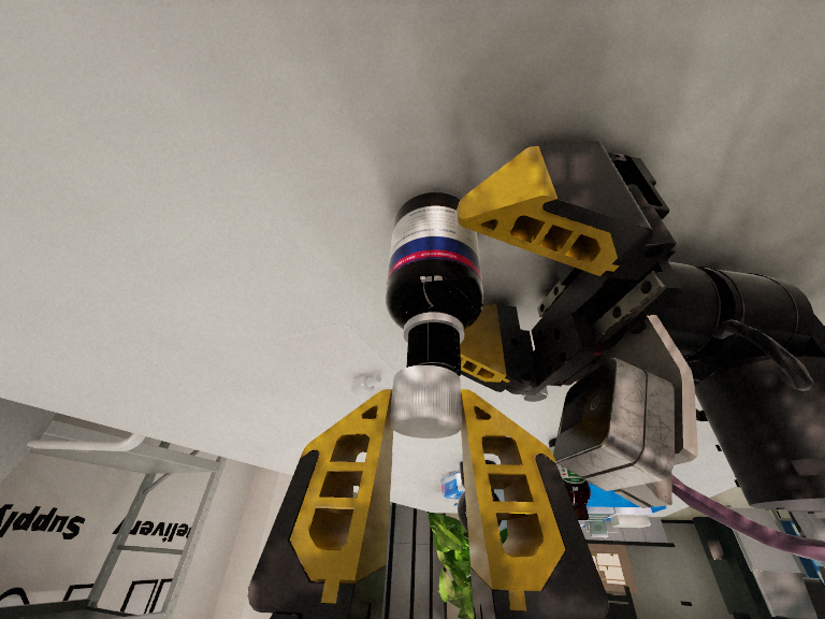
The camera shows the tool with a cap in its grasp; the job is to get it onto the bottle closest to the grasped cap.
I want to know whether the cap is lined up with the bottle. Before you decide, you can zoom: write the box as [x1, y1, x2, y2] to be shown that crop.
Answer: [350, 320, 490, 460]
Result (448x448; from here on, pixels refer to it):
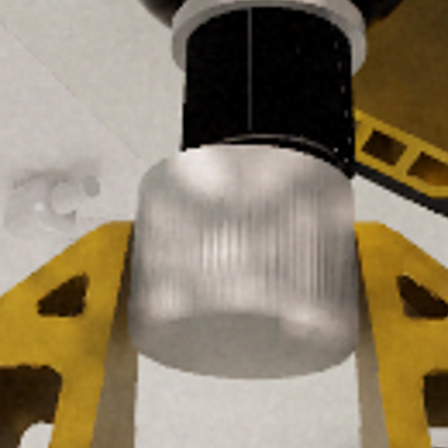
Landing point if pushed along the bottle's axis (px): [246, 160]
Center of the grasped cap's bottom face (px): [245, 193]
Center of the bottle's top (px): [267, 169]

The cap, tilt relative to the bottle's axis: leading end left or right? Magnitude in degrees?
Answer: Right, 0.1°

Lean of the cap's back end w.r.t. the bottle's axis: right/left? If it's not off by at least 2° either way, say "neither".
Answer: neither
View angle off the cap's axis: 65.5°
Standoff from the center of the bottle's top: 4.5 mm

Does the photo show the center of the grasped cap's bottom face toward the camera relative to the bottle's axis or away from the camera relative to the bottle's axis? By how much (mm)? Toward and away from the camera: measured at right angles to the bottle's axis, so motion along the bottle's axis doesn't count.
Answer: Toward, 2.4 mm

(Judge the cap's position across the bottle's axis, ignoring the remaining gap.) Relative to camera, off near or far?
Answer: Near
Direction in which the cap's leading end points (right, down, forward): [0.04, -0.80, 0.60]
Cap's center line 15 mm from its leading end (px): [243, 310]
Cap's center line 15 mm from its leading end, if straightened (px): [243, 311]

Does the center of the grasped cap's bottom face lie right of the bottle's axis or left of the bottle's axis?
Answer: Left

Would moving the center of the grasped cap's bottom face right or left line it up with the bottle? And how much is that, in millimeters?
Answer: Right, 2.8 mm
